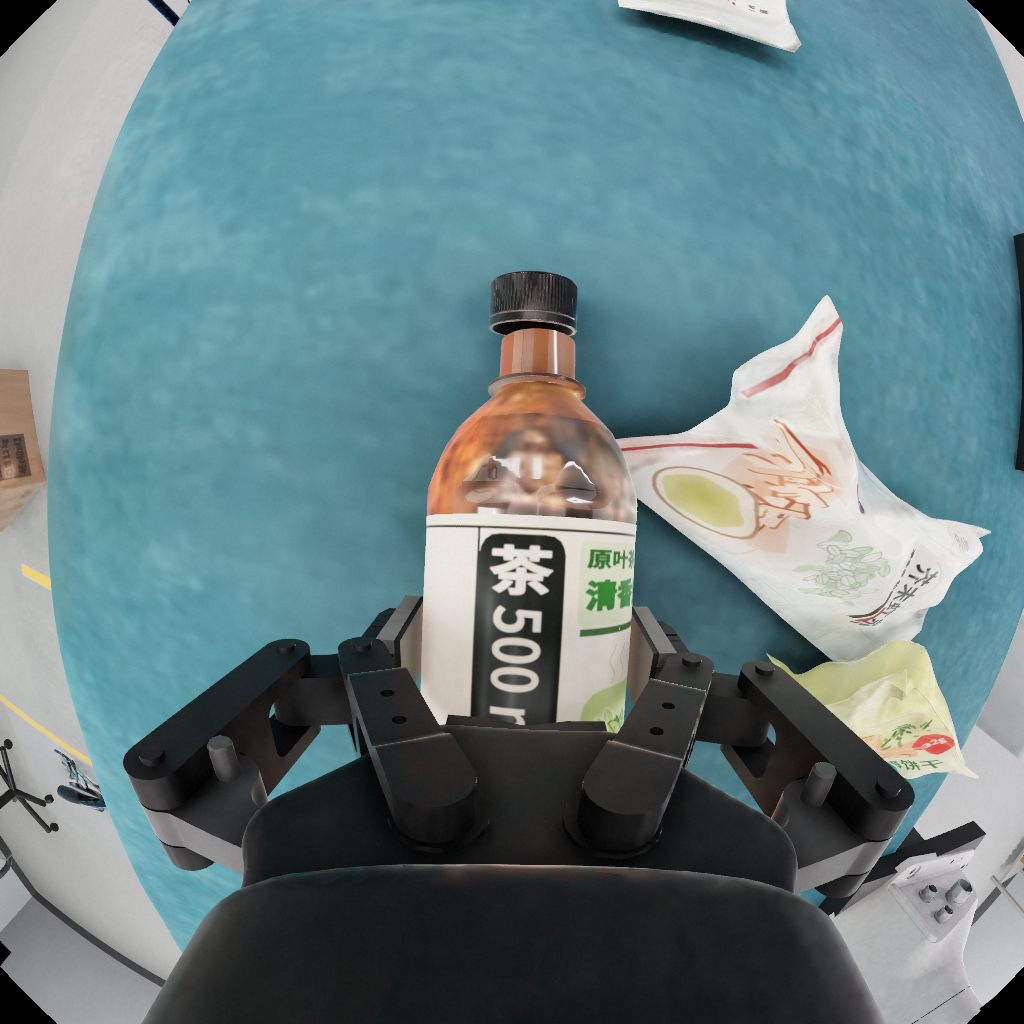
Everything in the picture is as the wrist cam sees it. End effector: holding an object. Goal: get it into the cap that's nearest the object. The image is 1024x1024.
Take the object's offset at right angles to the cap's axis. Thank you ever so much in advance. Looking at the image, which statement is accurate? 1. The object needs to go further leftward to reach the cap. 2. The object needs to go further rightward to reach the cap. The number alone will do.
1
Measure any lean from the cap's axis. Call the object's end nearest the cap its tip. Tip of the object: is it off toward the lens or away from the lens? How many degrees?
Away from the lens, 13.9°
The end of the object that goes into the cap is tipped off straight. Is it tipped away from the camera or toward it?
away
